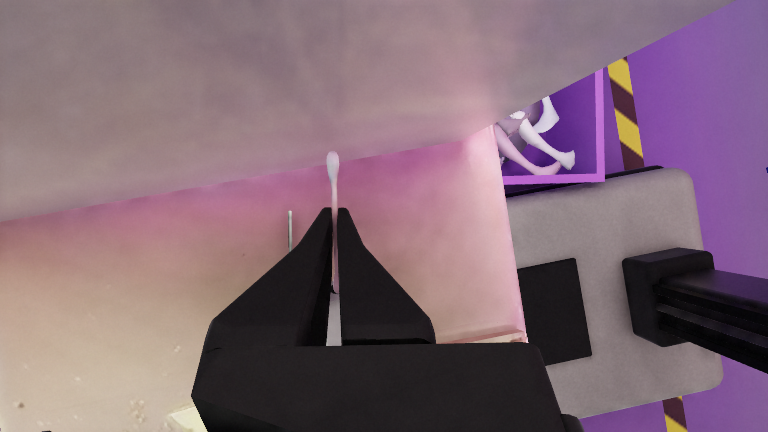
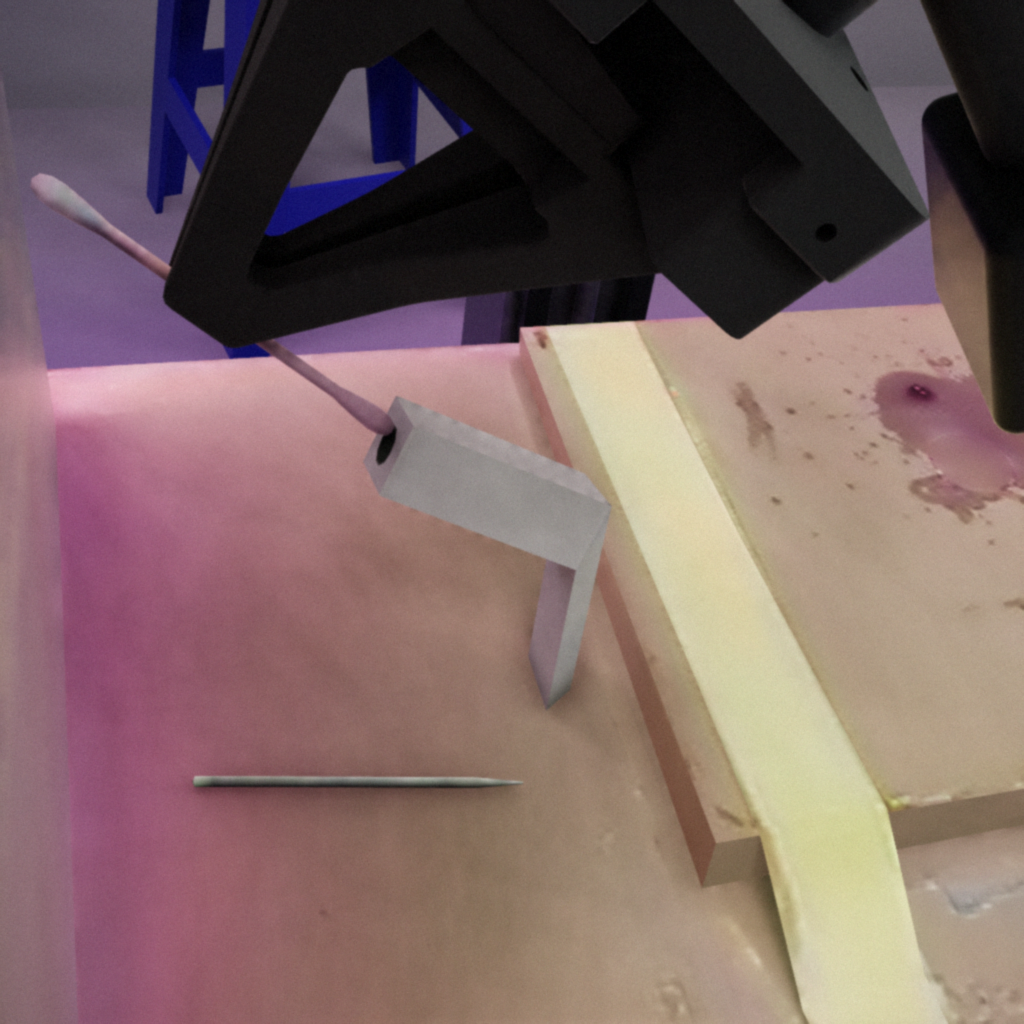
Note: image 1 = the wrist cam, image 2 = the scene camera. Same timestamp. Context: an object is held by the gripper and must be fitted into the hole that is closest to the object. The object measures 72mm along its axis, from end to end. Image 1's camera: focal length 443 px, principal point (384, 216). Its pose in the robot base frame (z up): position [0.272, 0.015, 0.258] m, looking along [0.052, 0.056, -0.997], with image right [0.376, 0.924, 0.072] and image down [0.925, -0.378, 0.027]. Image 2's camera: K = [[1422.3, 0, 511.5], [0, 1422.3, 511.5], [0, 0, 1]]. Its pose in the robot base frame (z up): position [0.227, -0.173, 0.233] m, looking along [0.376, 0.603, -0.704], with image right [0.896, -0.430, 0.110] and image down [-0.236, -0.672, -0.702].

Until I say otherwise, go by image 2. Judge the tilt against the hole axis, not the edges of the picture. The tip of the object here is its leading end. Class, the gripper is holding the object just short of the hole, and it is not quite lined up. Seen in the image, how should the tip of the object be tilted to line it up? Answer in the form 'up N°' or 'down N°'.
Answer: up 12°

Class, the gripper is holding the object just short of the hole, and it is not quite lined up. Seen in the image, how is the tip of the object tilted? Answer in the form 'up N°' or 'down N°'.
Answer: down 12°

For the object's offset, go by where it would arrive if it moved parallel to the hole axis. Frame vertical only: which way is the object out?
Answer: Toward the top

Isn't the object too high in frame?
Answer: Yes

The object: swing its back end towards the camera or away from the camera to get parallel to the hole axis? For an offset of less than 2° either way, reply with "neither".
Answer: Away

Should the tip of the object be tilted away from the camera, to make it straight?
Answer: No

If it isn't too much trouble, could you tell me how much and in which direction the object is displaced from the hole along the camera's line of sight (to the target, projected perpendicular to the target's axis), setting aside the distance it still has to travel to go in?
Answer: 1.7 mm toward the camera

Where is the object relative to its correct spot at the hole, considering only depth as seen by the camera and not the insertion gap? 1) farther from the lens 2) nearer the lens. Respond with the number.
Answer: 2

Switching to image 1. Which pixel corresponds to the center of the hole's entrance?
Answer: (337, 288)

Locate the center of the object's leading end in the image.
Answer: (338, 292)

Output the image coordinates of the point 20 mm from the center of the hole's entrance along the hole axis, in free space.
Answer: (336, 249)

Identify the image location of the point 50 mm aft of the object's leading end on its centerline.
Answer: (334, 204)

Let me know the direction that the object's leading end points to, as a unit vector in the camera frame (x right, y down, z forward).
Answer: [-0.04, 0.74, 0.67]

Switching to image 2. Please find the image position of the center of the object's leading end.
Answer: (391, 431)

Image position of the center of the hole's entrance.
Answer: (386, 444)

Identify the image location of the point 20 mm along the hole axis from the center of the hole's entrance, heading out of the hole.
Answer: (282, 403)

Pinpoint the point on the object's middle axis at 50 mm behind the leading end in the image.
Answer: (158, 265)

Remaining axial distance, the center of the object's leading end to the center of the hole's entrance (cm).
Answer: 0.06 cm

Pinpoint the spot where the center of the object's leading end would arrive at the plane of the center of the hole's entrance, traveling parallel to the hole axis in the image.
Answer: (394, 432)

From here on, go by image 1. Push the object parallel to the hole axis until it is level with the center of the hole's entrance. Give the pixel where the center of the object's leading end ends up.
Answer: (338, 293)
